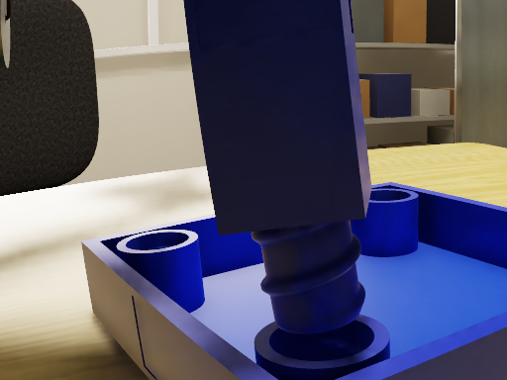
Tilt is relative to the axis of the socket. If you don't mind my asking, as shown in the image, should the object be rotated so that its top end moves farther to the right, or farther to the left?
Its top end should move 5.9° farther to the right.
